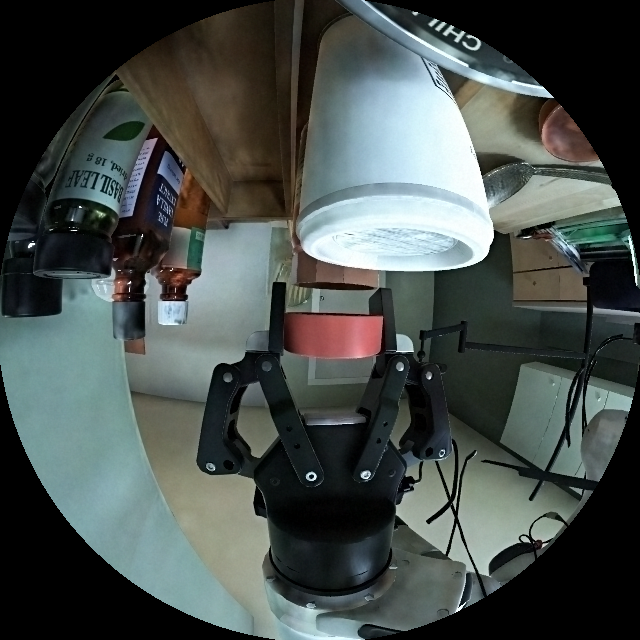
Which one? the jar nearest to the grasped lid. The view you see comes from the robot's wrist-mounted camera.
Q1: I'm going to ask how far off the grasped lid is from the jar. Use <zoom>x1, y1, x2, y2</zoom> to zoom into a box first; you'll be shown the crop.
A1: <zoom>260, 240, 430, 410</zoom>
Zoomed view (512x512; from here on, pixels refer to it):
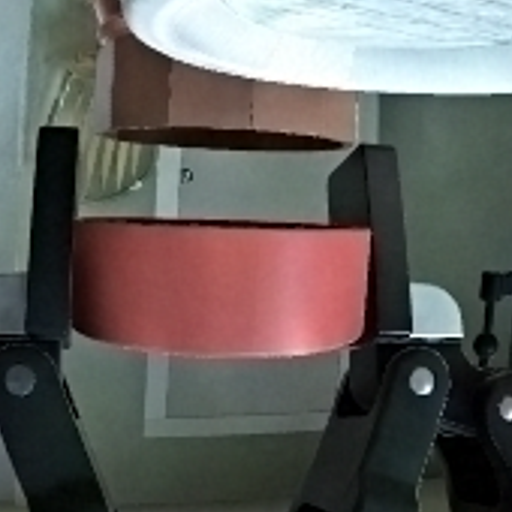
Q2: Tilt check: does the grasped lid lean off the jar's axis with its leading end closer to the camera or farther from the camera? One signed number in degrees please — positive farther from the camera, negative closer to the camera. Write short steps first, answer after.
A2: If it were straight, the grasped lid would be seen about 92° from end-on
It's seen about 91° from end-on
Its rear end leans 92 - 91 = 1° closer to the camera, so its leading end points farther from the camera
Answer: 1
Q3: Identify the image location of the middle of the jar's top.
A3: [224, 140]
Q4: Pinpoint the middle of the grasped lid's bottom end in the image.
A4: [217, 222]
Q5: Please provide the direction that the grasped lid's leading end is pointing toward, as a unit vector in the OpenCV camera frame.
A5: [0.03, -1.00, -0.05]
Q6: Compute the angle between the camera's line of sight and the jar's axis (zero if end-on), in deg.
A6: 85°
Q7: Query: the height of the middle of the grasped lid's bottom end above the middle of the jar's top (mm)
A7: 15.5 mm
